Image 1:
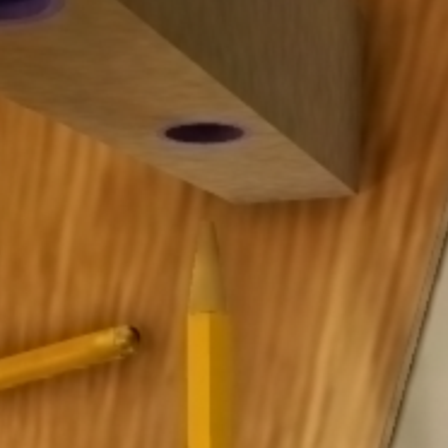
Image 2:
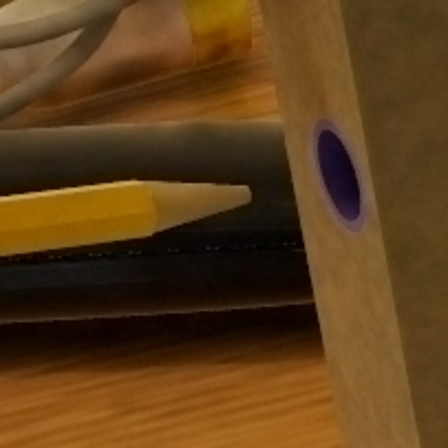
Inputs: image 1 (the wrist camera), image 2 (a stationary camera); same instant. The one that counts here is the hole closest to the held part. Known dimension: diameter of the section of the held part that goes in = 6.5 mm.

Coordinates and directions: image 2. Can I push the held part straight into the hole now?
Not yet. Tilt the held part's back end 9.4 degrees down in the image and 7.5 degrees away from the camera, pivoting on its leading end. Then guide it straight in.
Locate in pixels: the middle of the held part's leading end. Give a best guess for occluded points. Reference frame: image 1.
(207, 222)
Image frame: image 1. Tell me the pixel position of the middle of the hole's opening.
(204, 133)
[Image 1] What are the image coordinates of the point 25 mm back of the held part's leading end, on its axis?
(208, 385)
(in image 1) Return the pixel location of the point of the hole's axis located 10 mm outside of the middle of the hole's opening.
(206, 204)
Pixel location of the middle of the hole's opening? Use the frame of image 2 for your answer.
(339, 175)
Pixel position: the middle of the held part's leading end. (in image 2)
(248, 194)
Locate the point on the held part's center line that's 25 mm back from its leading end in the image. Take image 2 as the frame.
(67, 217)
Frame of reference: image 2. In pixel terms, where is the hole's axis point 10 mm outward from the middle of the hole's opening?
(268, 198)
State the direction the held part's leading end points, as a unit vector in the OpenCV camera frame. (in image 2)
[0.88, -0.15, 0.45]
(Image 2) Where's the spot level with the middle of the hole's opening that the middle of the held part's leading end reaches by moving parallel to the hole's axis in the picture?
(339, 165)
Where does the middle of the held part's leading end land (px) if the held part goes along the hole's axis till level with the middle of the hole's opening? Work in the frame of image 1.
(205, 130)
